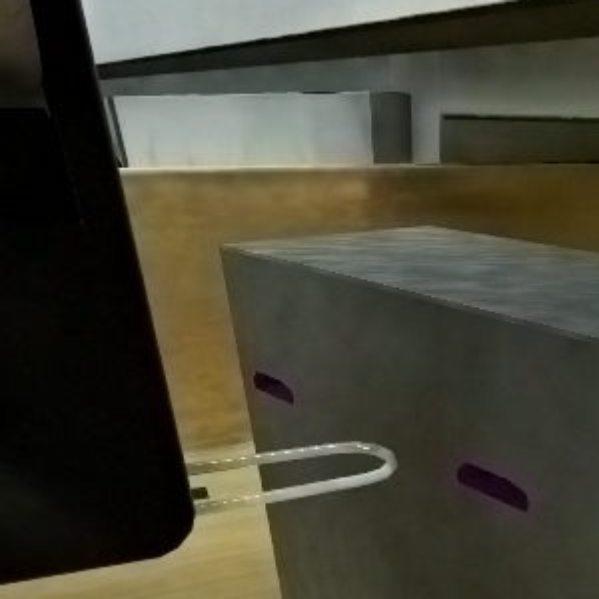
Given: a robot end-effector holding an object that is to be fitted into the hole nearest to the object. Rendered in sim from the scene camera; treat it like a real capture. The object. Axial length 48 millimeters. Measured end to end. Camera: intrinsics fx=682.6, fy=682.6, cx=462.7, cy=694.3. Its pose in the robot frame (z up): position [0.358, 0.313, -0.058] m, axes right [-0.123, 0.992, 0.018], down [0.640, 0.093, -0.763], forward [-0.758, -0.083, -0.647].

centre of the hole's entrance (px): (491, 484)
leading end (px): (394, 455)
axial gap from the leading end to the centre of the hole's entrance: 14.4 mm
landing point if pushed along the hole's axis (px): (500, 422)
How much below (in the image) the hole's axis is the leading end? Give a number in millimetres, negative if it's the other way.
-5.9
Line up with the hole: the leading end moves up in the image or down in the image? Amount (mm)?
5.9 mm down
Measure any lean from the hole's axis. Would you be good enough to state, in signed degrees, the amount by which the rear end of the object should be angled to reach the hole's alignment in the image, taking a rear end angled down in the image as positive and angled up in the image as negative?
+8°
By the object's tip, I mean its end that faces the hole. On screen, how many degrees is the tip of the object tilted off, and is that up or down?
8°, down
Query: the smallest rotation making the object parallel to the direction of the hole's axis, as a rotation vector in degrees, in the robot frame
[0, 0, 17]
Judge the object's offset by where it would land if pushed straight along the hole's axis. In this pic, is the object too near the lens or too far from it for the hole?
Too near
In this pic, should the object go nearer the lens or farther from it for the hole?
Farther
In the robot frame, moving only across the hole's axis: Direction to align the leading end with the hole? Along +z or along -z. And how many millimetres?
7.2 mm -z
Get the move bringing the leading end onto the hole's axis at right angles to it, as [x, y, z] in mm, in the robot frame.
[-0.6, -0.7, -7.2]
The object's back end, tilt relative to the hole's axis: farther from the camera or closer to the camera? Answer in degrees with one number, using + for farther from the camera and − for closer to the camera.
15
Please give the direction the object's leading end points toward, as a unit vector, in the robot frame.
[-0.54, 0.84, 0.00]
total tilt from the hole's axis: 17 degrees
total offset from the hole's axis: 7.3 mm
